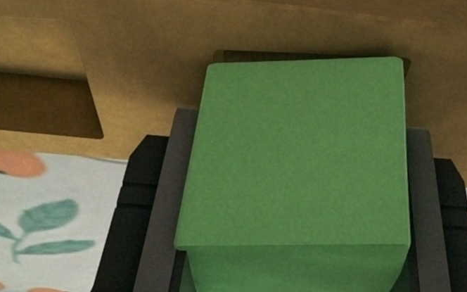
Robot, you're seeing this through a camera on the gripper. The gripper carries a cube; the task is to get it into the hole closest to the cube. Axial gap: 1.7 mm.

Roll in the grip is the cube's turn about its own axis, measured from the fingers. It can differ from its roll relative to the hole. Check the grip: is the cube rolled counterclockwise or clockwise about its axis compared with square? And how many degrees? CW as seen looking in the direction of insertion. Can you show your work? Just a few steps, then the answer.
Across its leading end, its midline runs from (217, 108) to (391, 112)
Square in the fingers, that would run from (217, 102) to (389, 117)
So it's rolled about 6° counterclockwise
Answer: counterclockwise, 6°
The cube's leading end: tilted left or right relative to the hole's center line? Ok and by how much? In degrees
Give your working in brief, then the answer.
Leading end at (304, 110)
30 mm back along its center line: (299, 240)
If it were straight, that would be at (299, 239)
The difference has a component of 0.9 px left
At about 5.4 px/mm, that's 0.9 / 5.4 = 0.2 mm
Its rear end leans asin(0.2 / 30) = 0° that way
Answer: 0°
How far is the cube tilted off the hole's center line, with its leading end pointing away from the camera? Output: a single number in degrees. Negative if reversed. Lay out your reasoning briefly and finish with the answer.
If it were straight, the cube would be seen about 53° from end-on
It's seen about 53° from end-on
Its rear end leans 53 - 53 = 0°
Answer: 0
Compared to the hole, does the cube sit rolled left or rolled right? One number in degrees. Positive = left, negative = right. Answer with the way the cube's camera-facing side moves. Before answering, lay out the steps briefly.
Across its leading end, its midline runs from (217, 108) to (391, 112)
Matched to the hole, that would run from (217, 101) to (389, 118)
So it's rolled about 7° left
Answer: 7
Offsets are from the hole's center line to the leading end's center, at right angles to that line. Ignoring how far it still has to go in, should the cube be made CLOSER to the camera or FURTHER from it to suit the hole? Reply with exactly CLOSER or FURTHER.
FURTHER
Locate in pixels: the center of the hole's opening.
(303, 109)
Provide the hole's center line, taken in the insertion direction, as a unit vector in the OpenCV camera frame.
[0.00, -0.81, 0.59]
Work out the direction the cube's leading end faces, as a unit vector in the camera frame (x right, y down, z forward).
[0.01, -0.82, 0.58]
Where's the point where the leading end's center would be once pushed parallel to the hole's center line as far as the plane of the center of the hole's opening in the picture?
(305, 104)
